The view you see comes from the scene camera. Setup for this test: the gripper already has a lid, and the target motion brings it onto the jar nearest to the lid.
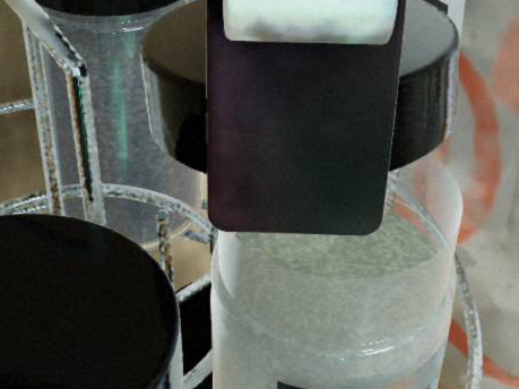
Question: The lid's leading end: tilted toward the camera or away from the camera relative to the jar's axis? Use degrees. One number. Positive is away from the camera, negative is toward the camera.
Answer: -9
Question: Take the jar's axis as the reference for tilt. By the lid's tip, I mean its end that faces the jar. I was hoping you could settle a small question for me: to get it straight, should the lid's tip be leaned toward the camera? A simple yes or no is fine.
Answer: No
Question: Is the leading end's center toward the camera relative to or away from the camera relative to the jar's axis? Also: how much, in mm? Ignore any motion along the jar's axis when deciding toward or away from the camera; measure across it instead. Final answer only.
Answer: Toward, 0.7 mm
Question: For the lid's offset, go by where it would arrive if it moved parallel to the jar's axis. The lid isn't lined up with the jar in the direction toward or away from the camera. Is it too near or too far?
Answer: Too near
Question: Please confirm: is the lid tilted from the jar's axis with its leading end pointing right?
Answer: Yes
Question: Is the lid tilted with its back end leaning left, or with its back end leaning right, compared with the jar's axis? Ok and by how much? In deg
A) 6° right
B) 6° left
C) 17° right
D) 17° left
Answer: B
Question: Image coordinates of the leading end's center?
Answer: (304, 111)
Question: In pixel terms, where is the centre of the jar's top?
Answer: (335, 257)
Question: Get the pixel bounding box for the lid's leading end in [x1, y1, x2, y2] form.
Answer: [150, 53, 455, 187]
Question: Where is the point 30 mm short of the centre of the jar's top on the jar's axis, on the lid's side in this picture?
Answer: (349, 113)
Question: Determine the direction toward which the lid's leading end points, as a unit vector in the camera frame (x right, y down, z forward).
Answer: [0.01, 0.86, 0.51]
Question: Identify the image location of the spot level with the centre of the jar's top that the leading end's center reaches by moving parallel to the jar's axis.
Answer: (295, 257)
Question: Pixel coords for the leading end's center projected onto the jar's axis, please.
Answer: (350, 112)
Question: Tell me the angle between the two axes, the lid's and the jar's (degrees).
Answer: 10°
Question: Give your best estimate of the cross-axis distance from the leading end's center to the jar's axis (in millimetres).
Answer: 6.9 mm
